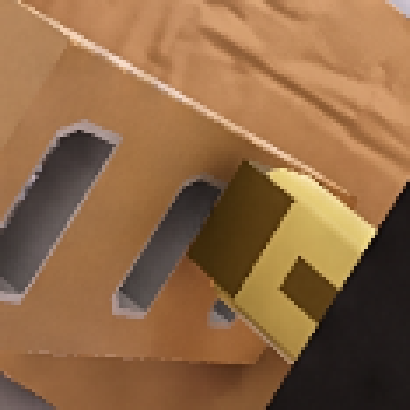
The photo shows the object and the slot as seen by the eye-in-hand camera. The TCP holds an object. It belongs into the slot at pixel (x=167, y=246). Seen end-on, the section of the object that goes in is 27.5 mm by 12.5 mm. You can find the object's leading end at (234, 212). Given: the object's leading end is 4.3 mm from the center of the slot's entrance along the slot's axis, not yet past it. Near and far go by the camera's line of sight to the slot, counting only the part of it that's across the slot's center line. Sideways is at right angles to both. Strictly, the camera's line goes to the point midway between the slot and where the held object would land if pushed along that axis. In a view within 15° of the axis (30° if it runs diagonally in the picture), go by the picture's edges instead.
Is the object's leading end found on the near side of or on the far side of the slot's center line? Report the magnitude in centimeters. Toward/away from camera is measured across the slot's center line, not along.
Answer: far side, 0.60 cm
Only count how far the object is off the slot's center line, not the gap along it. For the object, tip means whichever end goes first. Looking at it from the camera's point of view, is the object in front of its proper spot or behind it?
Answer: behind
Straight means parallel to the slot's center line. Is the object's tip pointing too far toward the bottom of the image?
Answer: No
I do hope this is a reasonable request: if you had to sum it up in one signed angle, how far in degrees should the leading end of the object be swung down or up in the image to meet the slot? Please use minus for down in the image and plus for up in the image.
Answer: -5.1°
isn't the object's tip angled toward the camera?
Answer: no
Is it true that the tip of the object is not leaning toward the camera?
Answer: Yes
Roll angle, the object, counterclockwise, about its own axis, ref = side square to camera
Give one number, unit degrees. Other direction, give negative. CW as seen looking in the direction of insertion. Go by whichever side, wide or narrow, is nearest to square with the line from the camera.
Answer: 16.8
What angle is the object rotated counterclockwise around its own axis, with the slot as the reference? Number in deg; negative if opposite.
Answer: 7.1
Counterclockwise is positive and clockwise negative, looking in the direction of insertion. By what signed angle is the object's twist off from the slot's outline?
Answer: +7.1°
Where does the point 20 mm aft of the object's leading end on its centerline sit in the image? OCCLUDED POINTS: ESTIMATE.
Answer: (302, 270)
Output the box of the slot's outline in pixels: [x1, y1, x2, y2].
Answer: [117, 181, 219, 312]
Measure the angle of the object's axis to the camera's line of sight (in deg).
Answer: 54.8°
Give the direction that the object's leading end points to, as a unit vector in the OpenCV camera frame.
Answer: [-0.63, -0.48, 0.61]
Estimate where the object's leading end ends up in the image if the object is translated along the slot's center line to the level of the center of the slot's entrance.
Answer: (219, 200)
